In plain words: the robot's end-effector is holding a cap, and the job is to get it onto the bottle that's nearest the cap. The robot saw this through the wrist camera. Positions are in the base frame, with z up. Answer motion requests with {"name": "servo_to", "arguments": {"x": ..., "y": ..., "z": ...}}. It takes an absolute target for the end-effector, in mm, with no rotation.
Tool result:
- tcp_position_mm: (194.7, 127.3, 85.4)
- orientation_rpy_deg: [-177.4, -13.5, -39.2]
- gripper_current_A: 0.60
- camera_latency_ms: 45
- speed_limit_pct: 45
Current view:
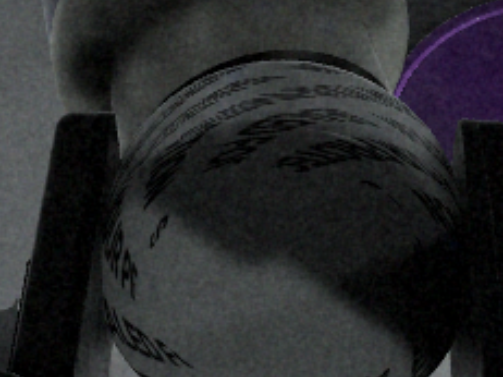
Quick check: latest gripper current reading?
0.60 A

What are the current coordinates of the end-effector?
(194.7, 127.3, 85.4)

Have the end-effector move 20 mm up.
{"name": "servo_to", "arguments": {"x": 194.7, "y": 127.3, "z": 105.4}}

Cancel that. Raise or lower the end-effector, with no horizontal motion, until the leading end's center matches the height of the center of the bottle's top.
{"name": "servo_to", "arguments": {"x": 194.7, "y": 127.3, "z": 77.1}}
